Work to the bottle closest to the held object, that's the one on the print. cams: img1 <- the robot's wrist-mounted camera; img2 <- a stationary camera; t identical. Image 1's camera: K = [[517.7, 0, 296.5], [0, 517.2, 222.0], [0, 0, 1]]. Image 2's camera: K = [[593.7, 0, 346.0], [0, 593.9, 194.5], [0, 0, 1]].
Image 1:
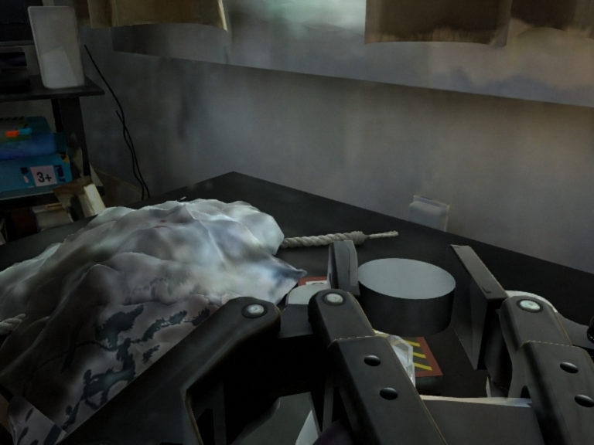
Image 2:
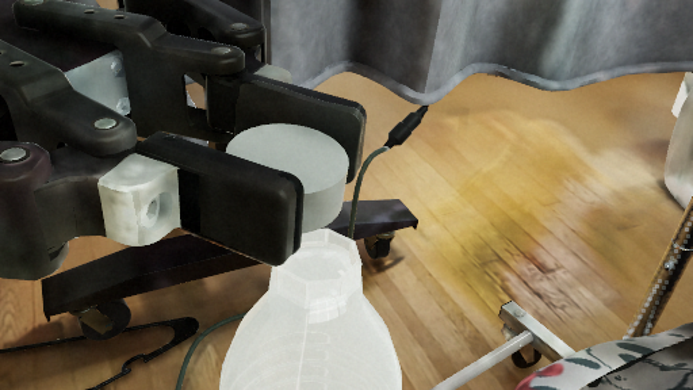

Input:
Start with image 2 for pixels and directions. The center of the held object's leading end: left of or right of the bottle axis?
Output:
Left
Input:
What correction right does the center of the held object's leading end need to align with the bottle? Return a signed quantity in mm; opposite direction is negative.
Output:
9.0
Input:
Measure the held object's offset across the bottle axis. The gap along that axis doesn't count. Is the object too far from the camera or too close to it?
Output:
Too close to the camera, by 1.2 mm.
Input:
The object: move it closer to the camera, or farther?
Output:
Farther
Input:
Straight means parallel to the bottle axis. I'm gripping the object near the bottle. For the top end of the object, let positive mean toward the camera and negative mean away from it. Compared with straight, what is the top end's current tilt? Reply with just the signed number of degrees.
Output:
3
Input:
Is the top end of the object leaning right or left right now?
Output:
Right
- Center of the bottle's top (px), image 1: [378, 350]
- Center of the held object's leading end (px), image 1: [401, 312]
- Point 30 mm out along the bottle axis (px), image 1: [384, 272]
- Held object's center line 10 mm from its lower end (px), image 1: [404, 282]
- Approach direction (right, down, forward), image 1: [0.00, 0.92, 0.40]
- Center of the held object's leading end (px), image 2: [284, 195]
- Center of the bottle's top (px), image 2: [317, 254]
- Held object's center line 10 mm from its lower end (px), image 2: [287, 163]
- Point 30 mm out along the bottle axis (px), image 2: [321, 161]
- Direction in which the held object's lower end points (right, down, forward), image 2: [-0.13, 0.78, 0.61]
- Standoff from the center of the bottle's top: 20.4 mm
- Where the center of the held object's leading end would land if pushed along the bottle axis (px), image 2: [284, 257]
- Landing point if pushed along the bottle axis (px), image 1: [396, 365]
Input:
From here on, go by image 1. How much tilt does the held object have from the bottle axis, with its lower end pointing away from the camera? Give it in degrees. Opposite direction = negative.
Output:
-5
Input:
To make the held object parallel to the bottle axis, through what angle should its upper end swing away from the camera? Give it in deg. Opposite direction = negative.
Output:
-5
